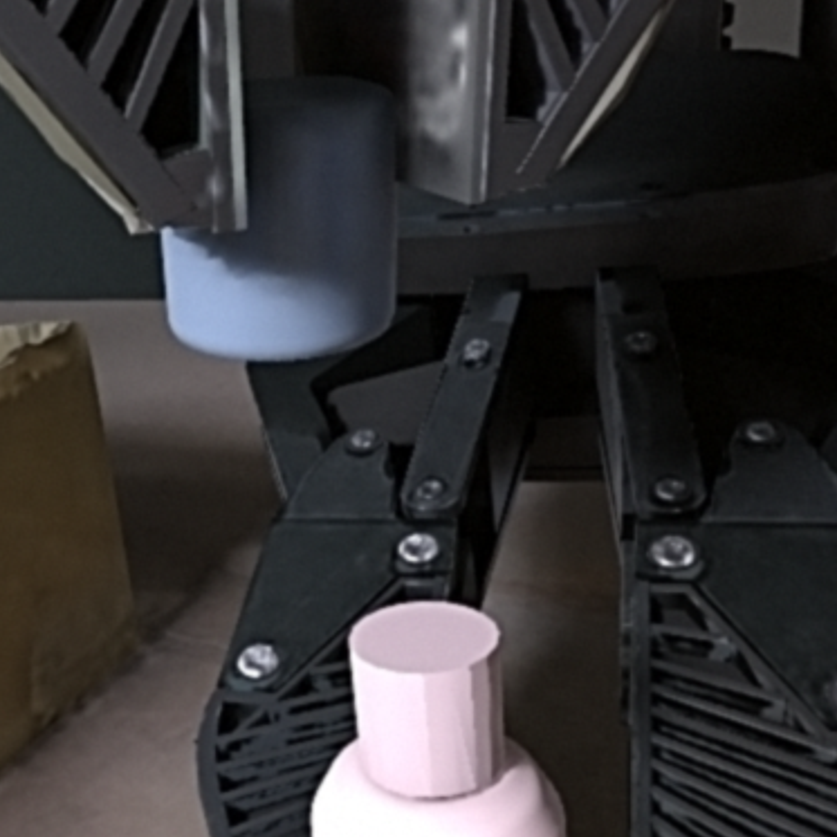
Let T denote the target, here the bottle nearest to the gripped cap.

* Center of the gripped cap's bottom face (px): x=281, y=325
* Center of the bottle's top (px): x=423, y=635
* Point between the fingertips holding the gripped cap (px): x=277, y=184
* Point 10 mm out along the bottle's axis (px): x=415, y=517
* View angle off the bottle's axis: 60.8°
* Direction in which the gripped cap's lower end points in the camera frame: [0.07, 0.87, 0.48]
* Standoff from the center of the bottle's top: 26.2 mm
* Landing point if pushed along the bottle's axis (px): x=316, y=660
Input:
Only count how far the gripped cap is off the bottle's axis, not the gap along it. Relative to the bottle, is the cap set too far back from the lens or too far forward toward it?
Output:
Too far forward toward the lens, 2.8 mm.
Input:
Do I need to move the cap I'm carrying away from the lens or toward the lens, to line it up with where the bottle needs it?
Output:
I need to move it away from the lens.
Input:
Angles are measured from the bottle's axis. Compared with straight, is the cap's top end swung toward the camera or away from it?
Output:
The top end is swung toward the camera.
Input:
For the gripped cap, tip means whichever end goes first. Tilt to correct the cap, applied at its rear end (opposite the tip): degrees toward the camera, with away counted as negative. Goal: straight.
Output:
-6.2°
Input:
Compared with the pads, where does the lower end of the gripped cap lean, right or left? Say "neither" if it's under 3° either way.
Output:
neither
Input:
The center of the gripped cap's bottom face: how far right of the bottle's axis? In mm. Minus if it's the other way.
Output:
-8.3
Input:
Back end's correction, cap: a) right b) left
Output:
b
